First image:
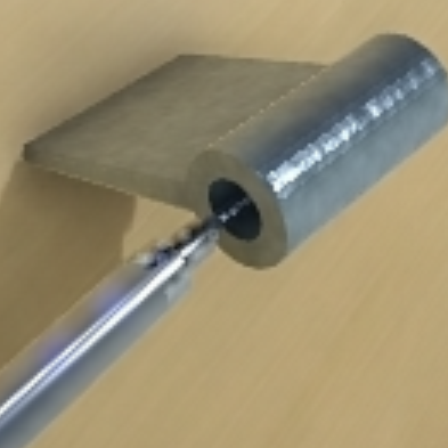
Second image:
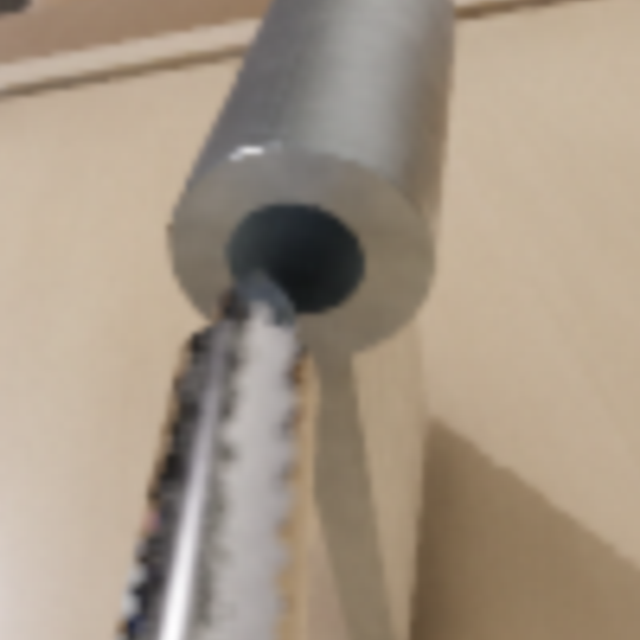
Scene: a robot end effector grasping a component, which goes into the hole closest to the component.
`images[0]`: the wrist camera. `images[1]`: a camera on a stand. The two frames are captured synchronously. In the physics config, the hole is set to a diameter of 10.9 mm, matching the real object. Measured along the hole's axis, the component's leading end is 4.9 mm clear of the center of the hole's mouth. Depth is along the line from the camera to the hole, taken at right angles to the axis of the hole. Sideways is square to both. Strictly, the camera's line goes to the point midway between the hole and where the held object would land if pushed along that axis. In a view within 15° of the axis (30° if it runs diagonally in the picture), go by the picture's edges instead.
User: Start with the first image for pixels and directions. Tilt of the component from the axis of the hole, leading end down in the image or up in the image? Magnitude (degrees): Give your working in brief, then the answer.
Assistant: Leading end at (219, 218)
30 mm back along its center line: (82, 344)
If it were straight, that would be at (74, 325)
The difference has a component of 20.1 px down in the image
At about 7.6 px/mm, that's 20.1 / 7.6 = 2.6 mm
Its rear end leans asin(2.6 / 30) = 5° that way, so its leading end points up in the image
Answer: up, 5°
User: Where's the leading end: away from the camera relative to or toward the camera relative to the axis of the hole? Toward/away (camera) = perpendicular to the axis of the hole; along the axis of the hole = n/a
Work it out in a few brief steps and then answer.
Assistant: The first image: leading end at (219, 218), hole at (234, 210)
The second image: leading end at (258, 277), hole at (293, 260)
Let g be the gap along the axis, d the offset away from the first image's camera, and s the offset downward in the first image
s ≈ -0.3 mm
In the first image it looks 2.6 mm out along the axis: 0.81 g + 0.59 d = 2.6
In the second image it looks -2.2 mm across the axis (right is positive): 0.83 d + 0.56 s = -2.2
Solving: g = 5.0 mm, d = -2.4 mm
Answer: toward
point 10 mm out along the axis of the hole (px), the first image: (191, 241)
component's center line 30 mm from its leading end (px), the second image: (215, 588)
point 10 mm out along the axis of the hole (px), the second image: (272, 335)
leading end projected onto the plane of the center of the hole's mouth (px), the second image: (269, 242)
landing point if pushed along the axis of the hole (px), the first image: (240, 203)
